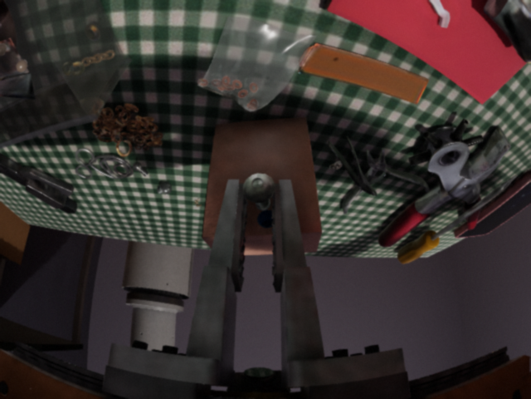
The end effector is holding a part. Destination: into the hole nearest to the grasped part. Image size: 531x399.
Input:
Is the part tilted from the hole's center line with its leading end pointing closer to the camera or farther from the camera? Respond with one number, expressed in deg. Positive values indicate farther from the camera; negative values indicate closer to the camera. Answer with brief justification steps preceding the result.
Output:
If it were straight, the part would be seen about 29° from end-on
It's seen about 30° from end-on
Its tail end leans 30 - 29 = 1° farther from the camera, so its leading end points closer to the camera
Answer: -1
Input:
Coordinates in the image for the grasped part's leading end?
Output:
(263, 203)
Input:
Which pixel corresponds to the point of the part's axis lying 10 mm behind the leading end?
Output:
(259, 191)
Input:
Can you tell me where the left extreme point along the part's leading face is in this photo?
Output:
(256, 205)
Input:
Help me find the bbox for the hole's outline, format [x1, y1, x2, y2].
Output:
[258, 210, 275, 226]
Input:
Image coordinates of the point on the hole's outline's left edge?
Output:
(258, 220)
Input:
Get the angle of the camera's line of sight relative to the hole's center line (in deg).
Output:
25
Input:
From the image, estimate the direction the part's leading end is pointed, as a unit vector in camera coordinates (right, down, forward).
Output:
[0.13, 0.49, 0.86]
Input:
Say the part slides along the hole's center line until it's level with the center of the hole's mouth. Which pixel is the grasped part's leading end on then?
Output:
(266, 219)
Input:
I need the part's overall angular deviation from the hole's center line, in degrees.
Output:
2
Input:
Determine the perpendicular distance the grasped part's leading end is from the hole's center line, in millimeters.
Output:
0.3
